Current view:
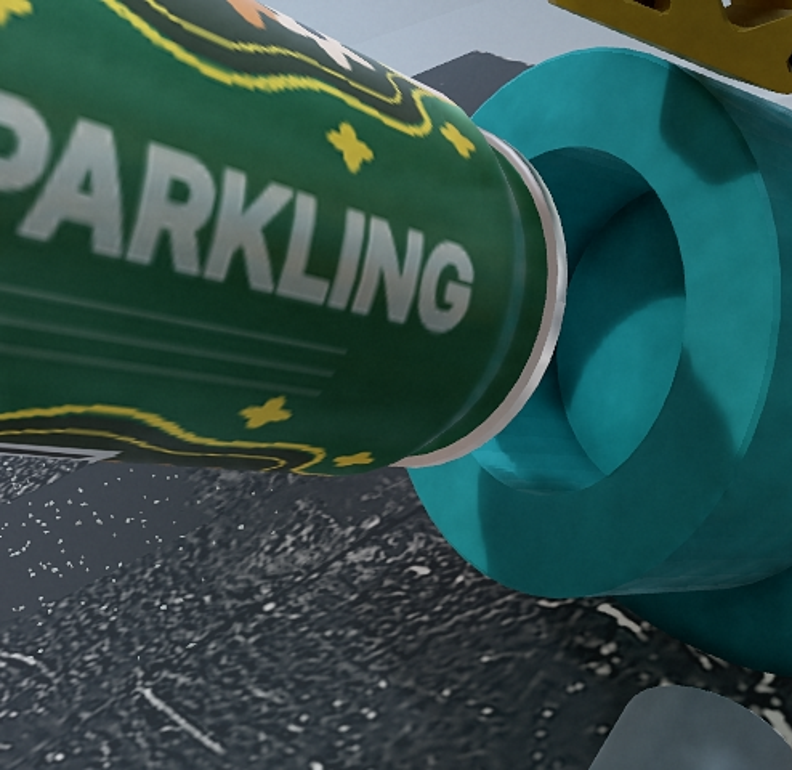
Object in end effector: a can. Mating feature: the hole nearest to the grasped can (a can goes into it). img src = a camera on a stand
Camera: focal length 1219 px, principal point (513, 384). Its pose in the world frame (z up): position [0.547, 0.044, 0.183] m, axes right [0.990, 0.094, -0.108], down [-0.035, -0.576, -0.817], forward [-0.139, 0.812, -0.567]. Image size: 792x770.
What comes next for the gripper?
Tilt the can's rear end 4° toward the bottom of the picture and 13° further from the camera, pivoting on its leading end. Shift the can 4.9 mm further from the camera. Then guide it straight in.
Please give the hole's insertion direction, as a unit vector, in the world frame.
[0.63, 0.57, -0.52]
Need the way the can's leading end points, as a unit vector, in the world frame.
[0.43, 0.66, -0.61]
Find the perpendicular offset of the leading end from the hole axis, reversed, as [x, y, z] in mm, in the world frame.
[-3.9, 2.5, -1.9]
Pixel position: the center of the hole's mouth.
(549, 320)
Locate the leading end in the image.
(420, 294)
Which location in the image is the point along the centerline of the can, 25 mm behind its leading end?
(305, 263)
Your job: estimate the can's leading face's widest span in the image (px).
348
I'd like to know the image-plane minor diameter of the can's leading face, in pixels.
267
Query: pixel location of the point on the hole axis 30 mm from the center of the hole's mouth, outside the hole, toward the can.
(412, 299)
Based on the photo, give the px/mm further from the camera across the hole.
4.0
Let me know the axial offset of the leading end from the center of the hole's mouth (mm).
32.3
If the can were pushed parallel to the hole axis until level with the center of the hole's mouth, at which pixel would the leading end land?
(570, 318)
